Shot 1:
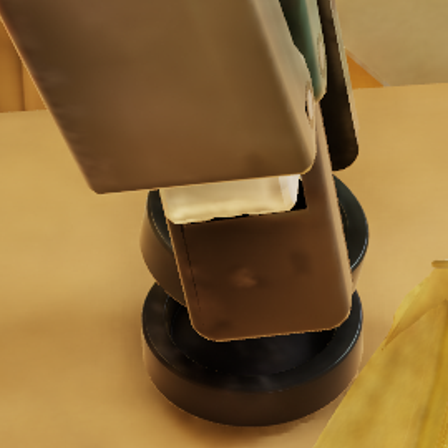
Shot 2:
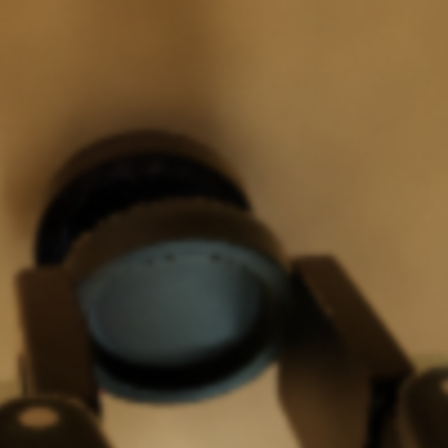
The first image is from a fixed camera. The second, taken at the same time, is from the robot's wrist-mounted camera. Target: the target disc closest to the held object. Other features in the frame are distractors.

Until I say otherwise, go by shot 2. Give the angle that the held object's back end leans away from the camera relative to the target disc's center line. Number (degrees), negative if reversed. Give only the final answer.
11
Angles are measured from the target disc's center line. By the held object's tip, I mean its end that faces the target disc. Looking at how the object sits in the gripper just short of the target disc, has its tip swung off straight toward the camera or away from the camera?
Its tip has swung 11° toward the camera.
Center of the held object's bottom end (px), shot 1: (249, 254)
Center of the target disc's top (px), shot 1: (252, 312)
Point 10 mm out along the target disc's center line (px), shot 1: (251, 260)
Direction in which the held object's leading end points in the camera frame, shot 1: [-0.22, 0.76, 0.61]
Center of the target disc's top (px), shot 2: (147, 254)
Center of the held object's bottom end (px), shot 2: (173, 287)
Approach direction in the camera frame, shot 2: [0.00, -0.47, 0.88]
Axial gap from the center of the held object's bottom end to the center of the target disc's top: 8.9 mm
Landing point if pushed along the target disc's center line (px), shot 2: (166, 252)
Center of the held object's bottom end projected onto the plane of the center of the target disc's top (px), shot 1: (250, 299)
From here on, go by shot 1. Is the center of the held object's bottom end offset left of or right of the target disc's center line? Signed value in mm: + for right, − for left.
-0.2
